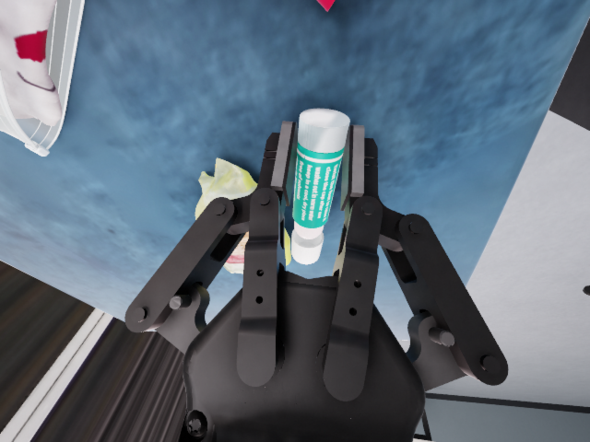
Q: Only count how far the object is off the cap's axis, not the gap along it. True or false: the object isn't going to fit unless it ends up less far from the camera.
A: False
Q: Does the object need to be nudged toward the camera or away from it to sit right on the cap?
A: Away from it
